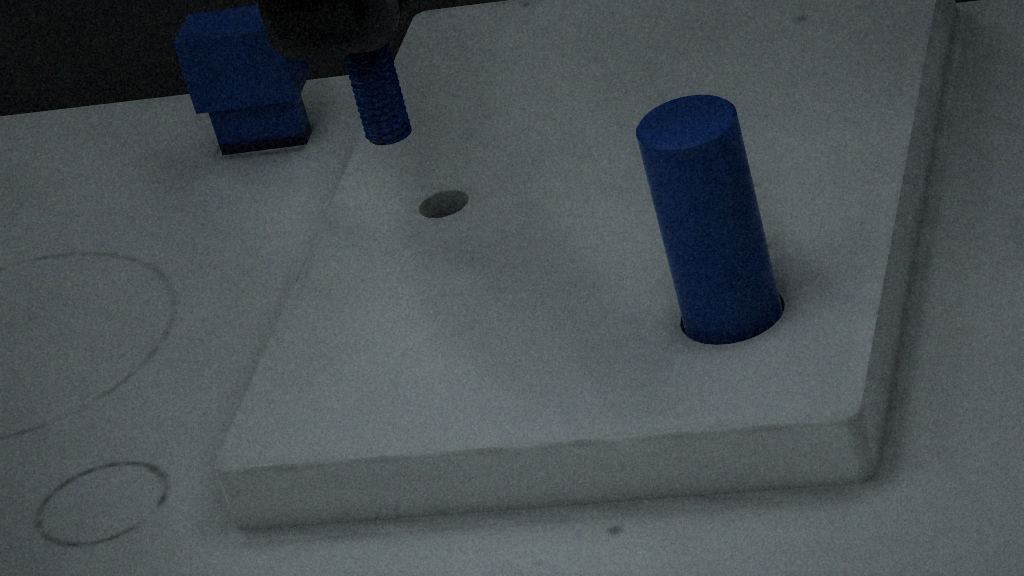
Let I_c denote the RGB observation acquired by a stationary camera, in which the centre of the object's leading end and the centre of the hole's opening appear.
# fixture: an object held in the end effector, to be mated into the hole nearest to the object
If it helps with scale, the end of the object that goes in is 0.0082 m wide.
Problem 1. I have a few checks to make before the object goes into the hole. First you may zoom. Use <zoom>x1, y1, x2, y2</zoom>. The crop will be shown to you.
<zoom>200, 0, 560, 360</zoom>
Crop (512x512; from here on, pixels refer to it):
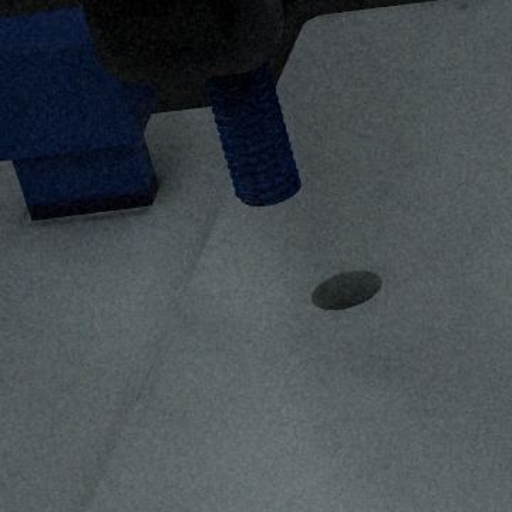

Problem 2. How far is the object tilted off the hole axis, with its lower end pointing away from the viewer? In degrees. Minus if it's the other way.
0

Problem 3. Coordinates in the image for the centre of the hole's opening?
(346, 289)

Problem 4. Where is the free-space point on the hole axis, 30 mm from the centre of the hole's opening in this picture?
(285, 80)

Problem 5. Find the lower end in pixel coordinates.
(268, 190)

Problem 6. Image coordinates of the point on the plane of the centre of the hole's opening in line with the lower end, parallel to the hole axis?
(307, 318)

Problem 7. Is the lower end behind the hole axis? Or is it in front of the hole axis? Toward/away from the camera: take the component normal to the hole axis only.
in front

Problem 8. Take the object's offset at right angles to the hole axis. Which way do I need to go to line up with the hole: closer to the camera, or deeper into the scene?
Deeper into the scene.

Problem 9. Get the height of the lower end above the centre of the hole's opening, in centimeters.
1.85 cm

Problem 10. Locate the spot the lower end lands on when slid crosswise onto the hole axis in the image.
(308, 161)

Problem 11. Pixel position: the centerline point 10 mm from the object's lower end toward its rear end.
(248, 119)

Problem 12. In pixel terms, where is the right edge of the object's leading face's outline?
(301, 181)

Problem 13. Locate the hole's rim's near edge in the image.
(351, 306)
